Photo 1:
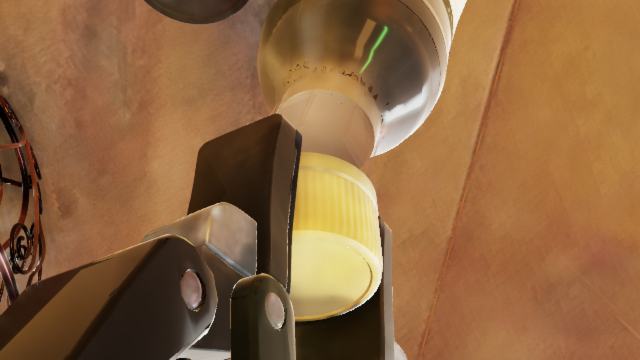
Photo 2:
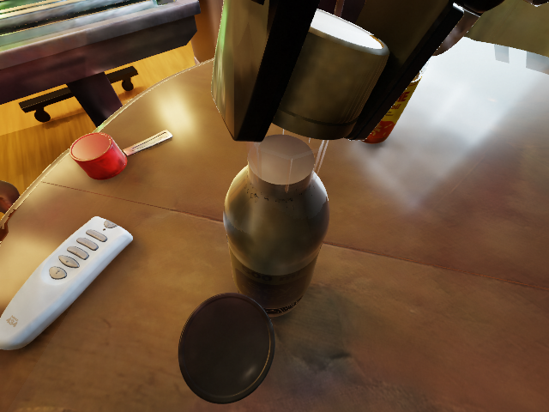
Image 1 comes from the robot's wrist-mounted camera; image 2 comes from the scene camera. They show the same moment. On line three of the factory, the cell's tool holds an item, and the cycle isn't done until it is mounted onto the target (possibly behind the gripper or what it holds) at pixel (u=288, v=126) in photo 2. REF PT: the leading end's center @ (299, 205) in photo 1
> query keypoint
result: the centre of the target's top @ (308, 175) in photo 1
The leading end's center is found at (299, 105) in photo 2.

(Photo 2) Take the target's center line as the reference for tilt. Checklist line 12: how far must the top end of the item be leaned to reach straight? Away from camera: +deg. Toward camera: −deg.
-13°

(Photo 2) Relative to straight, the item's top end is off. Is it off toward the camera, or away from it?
away

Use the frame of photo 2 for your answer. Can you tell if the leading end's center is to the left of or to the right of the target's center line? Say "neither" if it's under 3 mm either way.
neither

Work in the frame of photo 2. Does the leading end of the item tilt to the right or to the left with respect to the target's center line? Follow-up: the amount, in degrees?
13 deg left
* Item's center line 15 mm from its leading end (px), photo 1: (300, 261)
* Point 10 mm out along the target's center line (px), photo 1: (299, 201)
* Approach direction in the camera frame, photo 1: [0.19, -0.55, 0.81]
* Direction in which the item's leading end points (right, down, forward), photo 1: [-0.03, -0.73, 0.68]
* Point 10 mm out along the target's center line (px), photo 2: (291, 98)
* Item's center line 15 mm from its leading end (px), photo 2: (320, 47)
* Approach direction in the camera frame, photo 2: [-0.04, 0.52, 0.85]
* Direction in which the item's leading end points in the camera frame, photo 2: [-0.28, 0.65, 0.70]
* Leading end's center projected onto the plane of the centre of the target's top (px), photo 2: (296, 127)
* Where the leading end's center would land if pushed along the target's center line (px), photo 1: (306, 184)

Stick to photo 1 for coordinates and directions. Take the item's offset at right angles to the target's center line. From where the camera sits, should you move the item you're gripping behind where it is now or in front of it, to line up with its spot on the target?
In front

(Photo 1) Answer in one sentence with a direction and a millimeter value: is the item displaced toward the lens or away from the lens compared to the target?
It is displaced 2.4 mm away from the lens.
